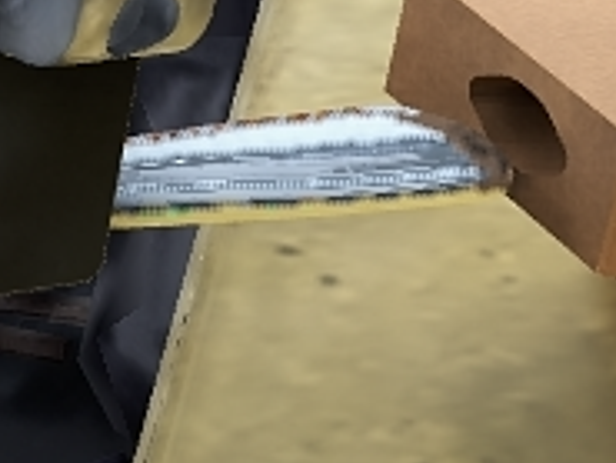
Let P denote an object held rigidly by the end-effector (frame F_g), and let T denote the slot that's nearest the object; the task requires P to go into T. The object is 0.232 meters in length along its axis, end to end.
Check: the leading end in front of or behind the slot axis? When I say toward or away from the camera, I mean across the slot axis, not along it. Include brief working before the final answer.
Leading end at (485, 146), slot at (517, 124)
Gap along the axis ≈ 3.2 mm
Pushed straight in, it lands at (511, 147)
Its miss has a component of 6.0 px away from the viewer
Scale that way ≈ 4.87 px/mm
Offset = 6.0 / 4.87 = 1.2 mm
Answer: Behind

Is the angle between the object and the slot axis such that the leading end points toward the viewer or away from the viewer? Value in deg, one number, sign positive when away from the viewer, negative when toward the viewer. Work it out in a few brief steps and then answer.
Leading end at (485, 146)
30 mm back along its center line: (268, 169)
If it were straight, that would be at (234, 144)
The difference has a component of 28.0 px toward the viewer
At about 4.61 px/mm, that's 28.0 / 4.61 = 6.1 mm
Its back end leans asin(6.1 / 30) = 12° that way, so its leading end points away from the viewer
Answer: 12

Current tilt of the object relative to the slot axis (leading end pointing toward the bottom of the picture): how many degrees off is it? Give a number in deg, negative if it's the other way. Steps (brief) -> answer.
Leading end at (485, 146)
30 mm back along its center line: (268, 169)
If it were straight, that would be at (234, 144)
The difference has a component of 23.6 px toward the bottom of the picture
At about 9.78 px/mm, that's 23.6 / 9.78 = 2.4 mm
Its back end leans asin(2.4 / 30) = 5° that way, so its leading end points toward the top of the picture
Answer: -5

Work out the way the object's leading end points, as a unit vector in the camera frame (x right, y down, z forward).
[0.73, -0.07, 0.68]

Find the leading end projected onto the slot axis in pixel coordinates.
(491, 124)

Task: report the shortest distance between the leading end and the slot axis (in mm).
2.7 mm
